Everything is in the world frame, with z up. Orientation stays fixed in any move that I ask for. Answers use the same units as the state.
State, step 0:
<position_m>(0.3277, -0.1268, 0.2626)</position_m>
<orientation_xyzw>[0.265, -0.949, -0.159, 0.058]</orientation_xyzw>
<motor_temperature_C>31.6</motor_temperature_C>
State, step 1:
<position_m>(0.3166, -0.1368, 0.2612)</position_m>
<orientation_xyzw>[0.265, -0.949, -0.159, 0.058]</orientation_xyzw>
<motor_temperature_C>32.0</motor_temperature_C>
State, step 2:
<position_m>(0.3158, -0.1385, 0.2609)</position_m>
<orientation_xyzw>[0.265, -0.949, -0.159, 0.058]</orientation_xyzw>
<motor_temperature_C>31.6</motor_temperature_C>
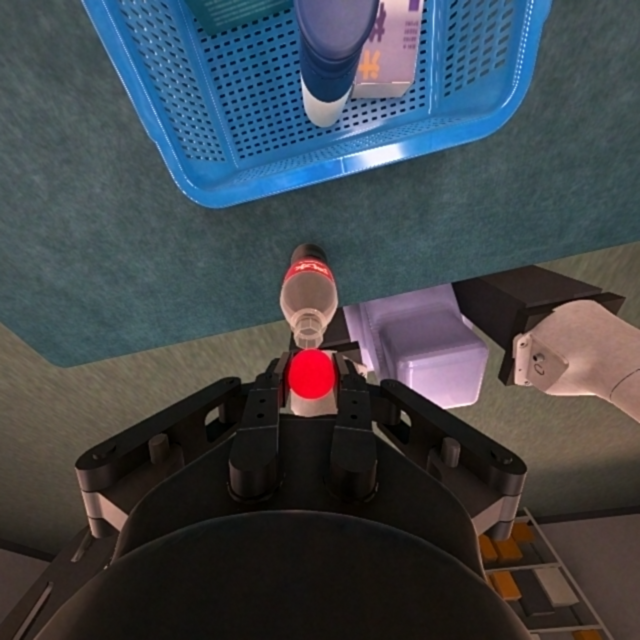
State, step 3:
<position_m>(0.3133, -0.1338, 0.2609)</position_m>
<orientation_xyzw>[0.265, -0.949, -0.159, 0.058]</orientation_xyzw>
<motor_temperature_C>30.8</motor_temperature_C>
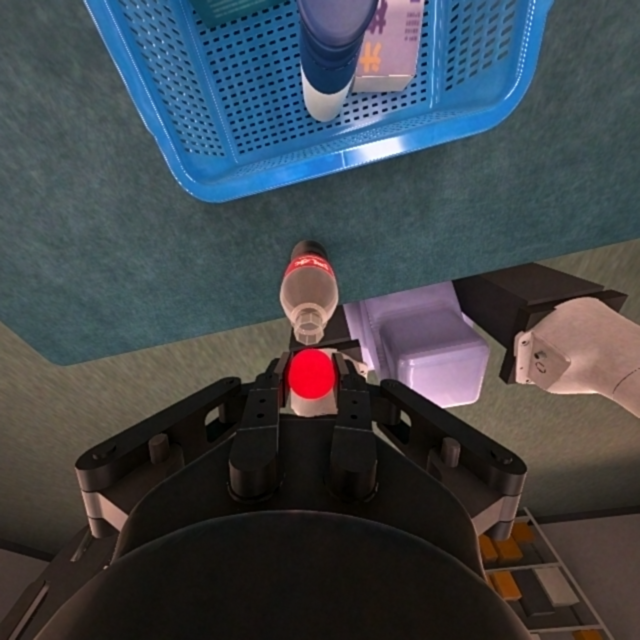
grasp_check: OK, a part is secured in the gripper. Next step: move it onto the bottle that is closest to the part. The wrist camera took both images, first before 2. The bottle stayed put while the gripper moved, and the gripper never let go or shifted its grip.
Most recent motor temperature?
30.8 C

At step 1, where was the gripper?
(0.3166, -0.1368, 0.2612)

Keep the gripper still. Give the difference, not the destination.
(0.0000, 0.0000, 0.0000)
